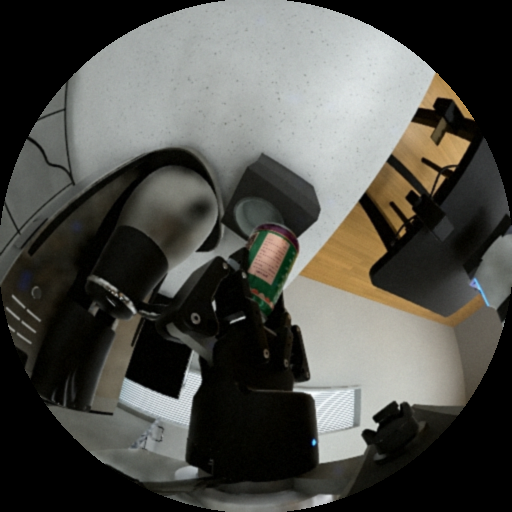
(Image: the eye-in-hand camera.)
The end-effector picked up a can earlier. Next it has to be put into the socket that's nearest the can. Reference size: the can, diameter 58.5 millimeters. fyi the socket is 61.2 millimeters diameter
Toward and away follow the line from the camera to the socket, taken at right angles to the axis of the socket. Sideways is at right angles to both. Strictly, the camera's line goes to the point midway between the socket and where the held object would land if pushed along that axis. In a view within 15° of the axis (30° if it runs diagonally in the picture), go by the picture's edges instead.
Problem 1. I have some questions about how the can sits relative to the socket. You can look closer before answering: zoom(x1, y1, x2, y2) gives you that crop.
zoom(170, 180, 340, 350)
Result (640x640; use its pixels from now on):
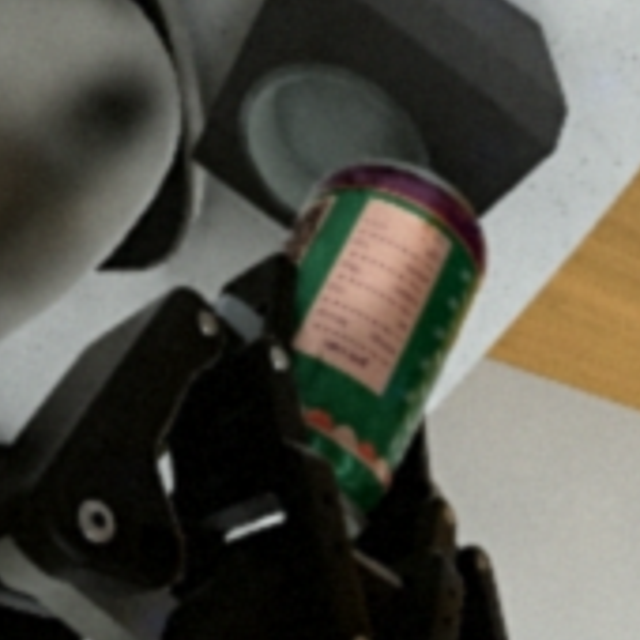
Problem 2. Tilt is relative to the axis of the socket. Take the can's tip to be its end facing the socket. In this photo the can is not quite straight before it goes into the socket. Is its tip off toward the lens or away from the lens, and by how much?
Toward the lens, 7°
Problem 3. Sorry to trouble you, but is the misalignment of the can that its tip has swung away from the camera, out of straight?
No
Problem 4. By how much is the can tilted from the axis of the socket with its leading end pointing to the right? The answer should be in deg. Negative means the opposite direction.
-3
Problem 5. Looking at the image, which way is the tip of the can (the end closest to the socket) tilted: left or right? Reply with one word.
left
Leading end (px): [404, 221]
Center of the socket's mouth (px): [329, 158]
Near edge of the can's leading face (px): [442, 176]
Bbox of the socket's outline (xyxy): [247, 73, 420, 232]
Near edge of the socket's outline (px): [368, 91]
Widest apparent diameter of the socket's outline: 189 px
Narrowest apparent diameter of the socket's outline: 138 px
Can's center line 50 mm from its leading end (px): [337, 353]
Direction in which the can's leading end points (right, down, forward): [0.42, -0.75, 0.51]
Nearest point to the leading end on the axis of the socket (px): [316, 175]
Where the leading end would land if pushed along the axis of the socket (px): [415, 202]
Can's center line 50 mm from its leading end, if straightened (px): [336, 338]
